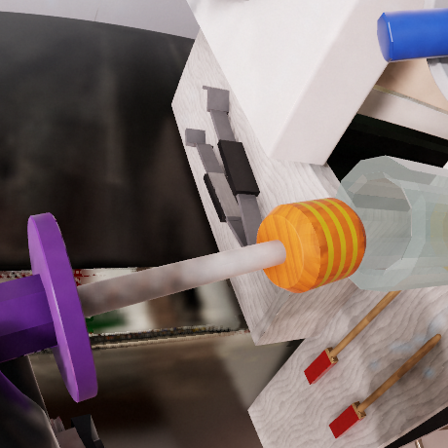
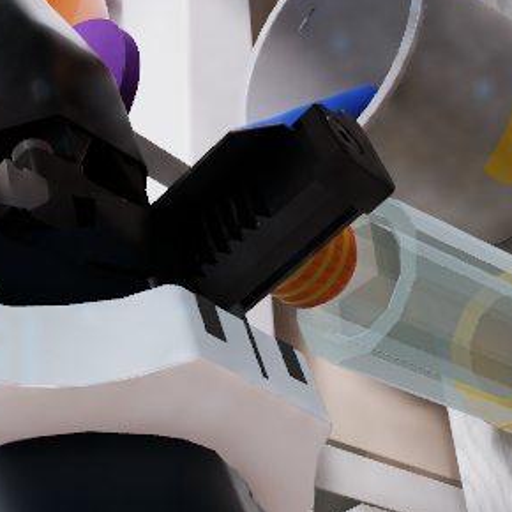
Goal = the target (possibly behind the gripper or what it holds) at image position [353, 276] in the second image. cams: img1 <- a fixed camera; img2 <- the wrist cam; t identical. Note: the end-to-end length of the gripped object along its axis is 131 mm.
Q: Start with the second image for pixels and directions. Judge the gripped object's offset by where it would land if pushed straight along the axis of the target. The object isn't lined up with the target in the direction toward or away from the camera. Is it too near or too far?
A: Too near
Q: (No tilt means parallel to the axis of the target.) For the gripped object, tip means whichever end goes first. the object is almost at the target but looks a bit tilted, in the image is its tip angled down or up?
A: its tip is angled down.
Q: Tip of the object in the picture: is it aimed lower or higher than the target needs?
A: lower
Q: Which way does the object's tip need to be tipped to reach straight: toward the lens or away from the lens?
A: Toward the lens, by 10°.
